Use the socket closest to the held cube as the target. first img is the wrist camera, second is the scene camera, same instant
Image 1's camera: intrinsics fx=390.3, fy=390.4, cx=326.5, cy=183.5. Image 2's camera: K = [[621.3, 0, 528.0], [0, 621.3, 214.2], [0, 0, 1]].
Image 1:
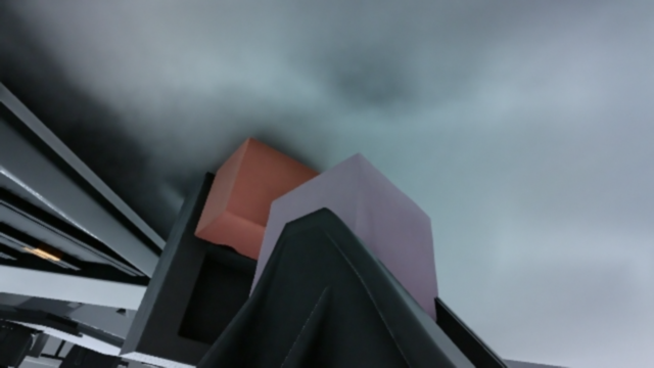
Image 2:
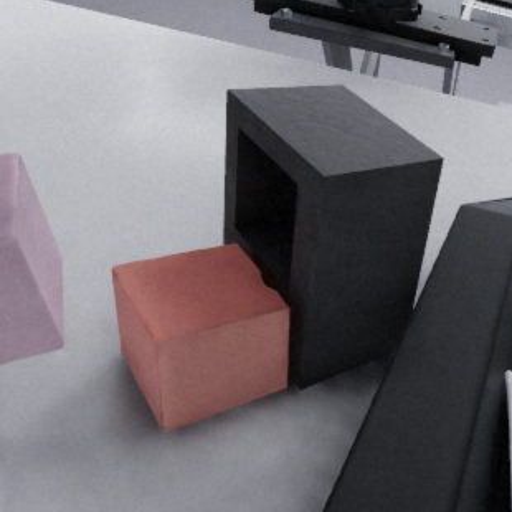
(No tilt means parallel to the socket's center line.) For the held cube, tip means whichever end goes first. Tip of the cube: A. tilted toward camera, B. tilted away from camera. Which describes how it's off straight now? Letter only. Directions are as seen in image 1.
A

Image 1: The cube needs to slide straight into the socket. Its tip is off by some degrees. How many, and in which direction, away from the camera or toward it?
16 degrees, toward the camera.

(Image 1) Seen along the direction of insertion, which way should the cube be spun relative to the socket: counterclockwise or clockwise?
It should be spun counterclockwise.
